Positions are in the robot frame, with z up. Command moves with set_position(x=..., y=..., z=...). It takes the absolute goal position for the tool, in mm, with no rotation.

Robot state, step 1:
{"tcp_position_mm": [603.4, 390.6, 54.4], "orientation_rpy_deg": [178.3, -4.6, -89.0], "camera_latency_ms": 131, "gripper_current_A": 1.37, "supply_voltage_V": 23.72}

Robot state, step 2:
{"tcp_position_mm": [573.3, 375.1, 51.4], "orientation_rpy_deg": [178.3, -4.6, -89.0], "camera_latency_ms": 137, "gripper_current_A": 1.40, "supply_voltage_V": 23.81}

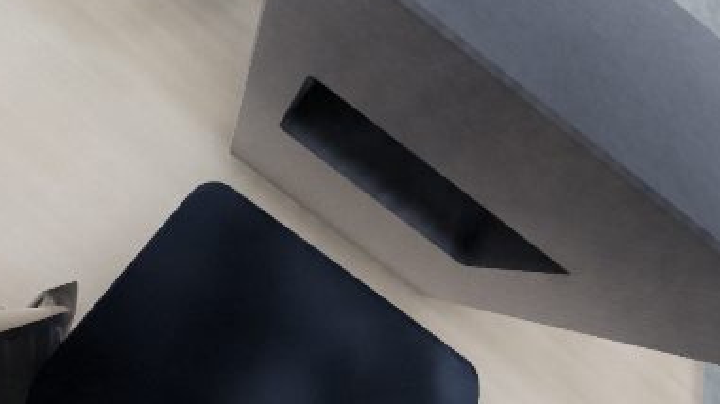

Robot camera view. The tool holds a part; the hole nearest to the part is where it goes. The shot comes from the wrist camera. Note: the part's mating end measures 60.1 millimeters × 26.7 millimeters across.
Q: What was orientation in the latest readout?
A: [178.3, -4.6, -89.0]

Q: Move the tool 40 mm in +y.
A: set_position(x=573.3, y=415.1, z=51.4)
